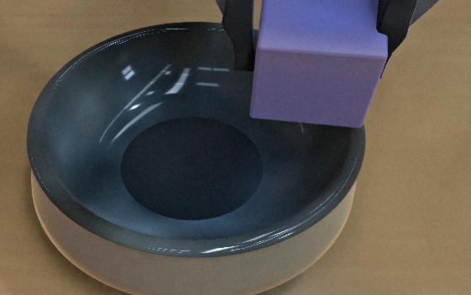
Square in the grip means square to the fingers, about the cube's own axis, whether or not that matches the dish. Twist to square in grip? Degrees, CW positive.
-2°

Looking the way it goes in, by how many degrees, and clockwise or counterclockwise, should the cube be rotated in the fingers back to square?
It should be rotated 2° counterclockwise back to square.

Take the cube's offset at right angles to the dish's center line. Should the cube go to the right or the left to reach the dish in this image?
The left

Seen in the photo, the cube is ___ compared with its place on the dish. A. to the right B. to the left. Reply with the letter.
A

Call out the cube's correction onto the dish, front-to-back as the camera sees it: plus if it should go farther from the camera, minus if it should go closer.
-13 mm

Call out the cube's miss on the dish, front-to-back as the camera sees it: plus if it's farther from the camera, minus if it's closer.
+13 mm

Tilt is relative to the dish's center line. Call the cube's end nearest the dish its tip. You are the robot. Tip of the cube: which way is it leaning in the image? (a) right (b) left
a

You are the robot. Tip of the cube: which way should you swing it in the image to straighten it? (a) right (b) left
b

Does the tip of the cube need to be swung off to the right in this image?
No.

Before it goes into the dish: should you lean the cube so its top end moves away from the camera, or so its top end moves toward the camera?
away
